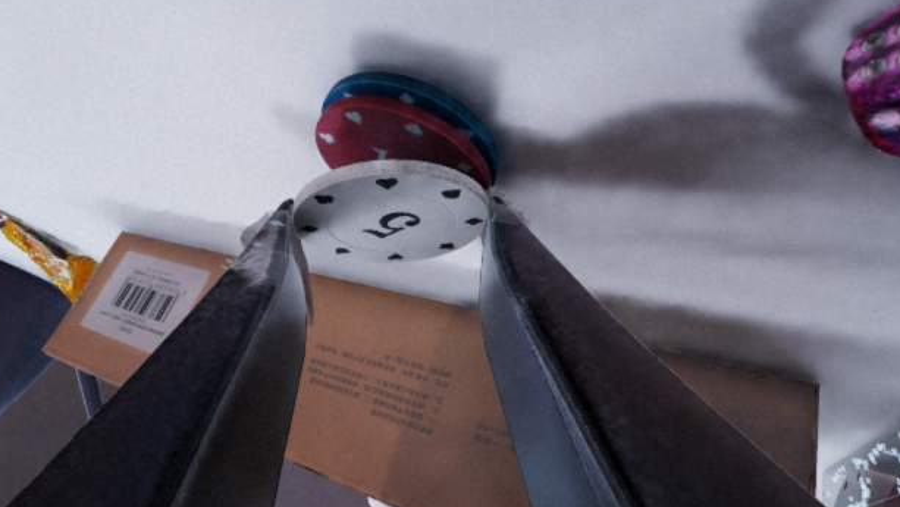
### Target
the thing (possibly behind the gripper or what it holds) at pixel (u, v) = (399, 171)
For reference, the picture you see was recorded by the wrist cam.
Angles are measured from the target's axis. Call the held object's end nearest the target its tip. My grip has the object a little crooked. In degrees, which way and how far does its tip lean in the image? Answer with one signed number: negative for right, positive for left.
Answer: 23°
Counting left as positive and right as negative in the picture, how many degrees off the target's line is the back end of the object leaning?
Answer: -23°
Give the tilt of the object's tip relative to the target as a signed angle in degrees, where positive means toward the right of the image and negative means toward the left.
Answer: -23°
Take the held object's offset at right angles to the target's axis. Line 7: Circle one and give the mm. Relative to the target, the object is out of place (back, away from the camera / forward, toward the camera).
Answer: Forward, toward the camera, 1.2 mm
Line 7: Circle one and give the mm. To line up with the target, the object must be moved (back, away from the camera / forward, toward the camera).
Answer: Back, away from the camera, 1.2 mm
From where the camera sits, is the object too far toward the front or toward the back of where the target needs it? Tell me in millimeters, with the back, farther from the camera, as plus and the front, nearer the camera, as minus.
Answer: -1.2 mm
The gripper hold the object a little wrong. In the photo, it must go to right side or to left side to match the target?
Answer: Left side
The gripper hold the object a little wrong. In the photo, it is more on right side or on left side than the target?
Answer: Right side
